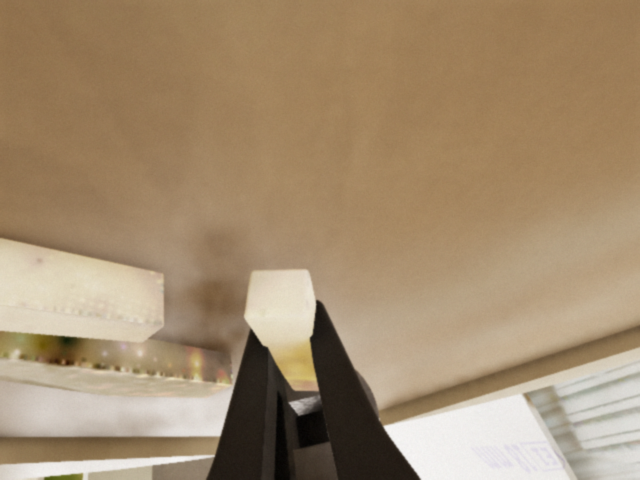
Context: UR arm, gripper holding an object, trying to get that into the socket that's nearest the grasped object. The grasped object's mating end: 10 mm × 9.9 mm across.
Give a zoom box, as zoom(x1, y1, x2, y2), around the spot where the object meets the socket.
zoom(230, 290, 420, 480)
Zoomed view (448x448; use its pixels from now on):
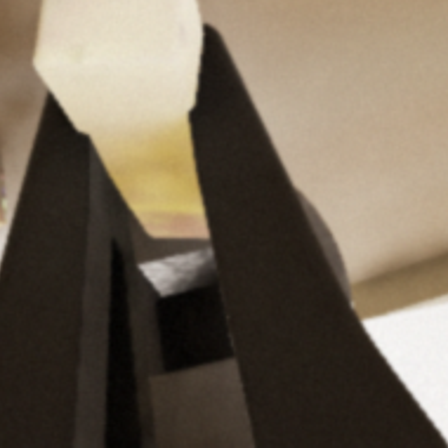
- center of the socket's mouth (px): (187, 309)
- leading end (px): (192, 196)
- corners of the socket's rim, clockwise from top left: (128, 264), (230, 243), (250, 356), (142, 378)
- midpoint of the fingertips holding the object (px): (142, 72)
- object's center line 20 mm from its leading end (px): (166, 133)
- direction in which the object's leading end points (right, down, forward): [0.11, 0.56, 0.82]
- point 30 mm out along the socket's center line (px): (155, 262)
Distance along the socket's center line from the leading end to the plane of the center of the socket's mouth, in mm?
Hard to tell from nearly end-on: about 15 to 30 mm. A side view would settle it.
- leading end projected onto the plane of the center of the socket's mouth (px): (209, 237)
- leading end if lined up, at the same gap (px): (166, 278)
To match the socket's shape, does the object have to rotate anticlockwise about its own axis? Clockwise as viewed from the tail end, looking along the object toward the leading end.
yes
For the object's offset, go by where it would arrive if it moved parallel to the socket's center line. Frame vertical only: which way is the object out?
Toward the top
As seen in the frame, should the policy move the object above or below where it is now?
Below
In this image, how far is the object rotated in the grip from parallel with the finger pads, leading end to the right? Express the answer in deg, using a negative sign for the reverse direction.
1.0
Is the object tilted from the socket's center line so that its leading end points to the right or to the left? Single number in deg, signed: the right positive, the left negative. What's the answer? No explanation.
1.1
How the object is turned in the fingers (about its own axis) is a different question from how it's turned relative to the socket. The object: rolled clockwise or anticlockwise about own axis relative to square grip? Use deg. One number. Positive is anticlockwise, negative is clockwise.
-11.7
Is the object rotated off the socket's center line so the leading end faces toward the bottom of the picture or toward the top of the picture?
down
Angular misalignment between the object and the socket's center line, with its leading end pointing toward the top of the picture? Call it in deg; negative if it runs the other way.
-3.0
